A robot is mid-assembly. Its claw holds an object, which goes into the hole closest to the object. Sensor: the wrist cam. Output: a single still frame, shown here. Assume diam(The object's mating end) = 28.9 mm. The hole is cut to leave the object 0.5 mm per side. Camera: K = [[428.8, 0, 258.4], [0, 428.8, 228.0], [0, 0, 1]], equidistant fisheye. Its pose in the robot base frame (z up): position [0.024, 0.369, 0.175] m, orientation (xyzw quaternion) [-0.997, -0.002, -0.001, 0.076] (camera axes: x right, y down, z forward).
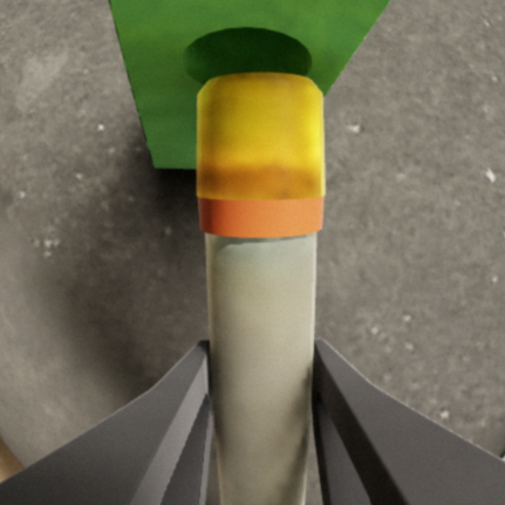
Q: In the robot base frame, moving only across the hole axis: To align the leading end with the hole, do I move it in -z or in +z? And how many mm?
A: 0 mm
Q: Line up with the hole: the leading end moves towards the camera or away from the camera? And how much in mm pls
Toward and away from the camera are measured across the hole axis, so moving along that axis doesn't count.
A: away, 1 mm
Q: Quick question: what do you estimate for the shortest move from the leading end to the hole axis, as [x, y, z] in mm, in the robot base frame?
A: [-3.0, 0.0, -0.5]
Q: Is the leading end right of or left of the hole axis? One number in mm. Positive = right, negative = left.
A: 3
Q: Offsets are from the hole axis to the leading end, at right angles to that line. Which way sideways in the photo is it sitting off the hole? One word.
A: right
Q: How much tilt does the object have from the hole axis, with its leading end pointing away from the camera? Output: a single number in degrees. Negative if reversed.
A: -18
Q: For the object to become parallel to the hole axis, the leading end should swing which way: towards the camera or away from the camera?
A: away
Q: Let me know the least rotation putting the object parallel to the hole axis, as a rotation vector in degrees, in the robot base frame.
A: [-18, 0, -1]
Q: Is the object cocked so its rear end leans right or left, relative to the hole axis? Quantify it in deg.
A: right, 1°
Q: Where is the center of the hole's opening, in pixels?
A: (247, 64)
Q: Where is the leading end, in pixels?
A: (259, 82)
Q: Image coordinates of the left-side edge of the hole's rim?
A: (182, 65)
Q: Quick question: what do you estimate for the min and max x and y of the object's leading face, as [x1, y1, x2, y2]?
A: [202, 71, 317, 91]
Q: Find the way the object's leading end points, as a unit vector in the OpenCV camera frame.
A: [-0.01, -0.99, -0.16]
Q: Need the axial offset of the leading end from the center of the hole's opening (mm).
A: 5 mm
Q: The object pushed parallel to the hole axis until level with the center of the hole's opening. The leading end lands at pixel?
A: (259, 63)
